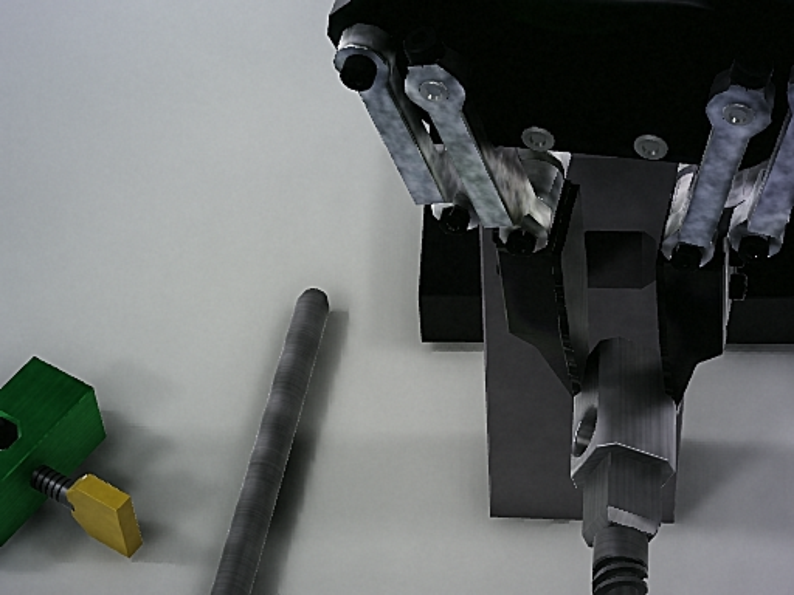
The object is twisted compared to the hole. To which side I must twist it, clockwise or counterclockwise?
Counterclockwise
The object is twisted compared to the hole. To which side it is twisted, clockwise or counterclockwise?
Clockwise
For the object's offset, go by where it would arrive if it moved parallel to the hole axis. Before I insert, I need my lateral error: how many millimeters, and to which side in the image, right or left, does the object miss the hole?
3 mm, right
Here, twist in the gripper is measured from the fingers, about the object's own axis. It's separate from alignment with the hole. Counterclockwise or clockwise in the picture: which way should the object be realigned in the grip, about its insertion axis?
counterclockwise
